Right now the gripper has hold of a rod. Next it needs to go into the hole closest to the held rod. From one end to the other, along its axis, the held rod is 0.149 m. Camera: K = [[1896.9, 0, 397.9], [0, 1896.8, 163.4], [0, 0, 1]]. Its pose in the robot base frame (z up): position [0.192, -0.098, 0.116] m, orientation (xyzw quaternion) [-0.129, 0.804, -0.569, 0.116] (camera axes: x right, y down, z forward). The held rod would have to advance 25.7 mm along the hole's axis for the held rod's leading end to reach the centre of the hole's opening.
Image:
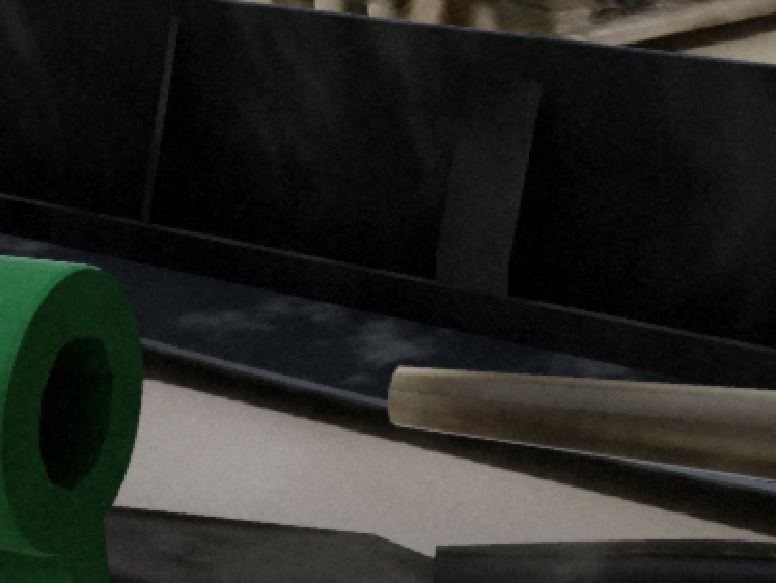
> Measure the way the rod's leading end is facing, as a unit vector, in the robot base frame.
[1.00, -0.02, -0.03]
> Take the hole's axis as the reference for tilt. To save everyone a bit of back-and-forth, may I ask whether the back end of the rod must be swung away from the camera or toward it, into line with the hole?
Away
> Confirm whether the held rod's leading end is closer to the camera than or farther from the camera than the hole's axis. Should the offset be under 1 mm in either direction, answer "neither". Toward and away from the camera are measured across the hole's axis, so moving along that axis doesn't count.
Closer
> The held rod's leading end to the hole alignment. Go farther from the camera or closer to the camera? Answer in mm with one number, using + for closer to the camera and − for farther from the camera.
-1.5
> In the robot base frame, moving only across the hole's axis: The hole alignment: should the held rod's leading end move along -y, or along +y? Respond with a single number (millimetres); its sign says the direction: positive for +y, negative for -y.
0.5
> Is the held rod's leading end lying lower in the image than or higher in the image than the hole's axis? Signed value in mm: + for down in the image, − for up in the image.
-3.9
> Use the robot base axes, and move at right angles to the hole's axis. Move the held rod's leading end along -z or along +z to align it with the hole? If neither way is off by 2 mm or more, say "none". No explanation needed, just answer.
-z
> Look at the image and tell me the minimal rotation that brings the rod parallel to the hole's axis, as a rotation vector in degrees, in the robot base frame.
[0, -2, 1]
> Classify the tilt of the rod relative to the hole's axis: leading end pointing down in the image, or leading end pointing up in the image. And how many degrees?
1° down
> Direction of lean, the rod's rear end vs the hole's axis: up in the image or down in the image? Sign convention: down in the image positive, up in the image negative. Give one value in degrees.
-1
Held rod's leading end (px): (397, 395)
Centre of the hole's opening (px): (77, 410)
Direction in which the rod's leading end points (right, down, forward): [-0.93, -0.06, 0.36]
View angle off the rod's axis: 70°
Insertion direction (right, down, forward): [-0.94, -0.07, 0.33]
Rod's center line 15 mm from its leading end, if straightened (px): (605, 421)
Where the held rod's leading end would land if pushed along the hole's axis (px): (75, 356)
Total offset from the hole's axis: 4.2 mm
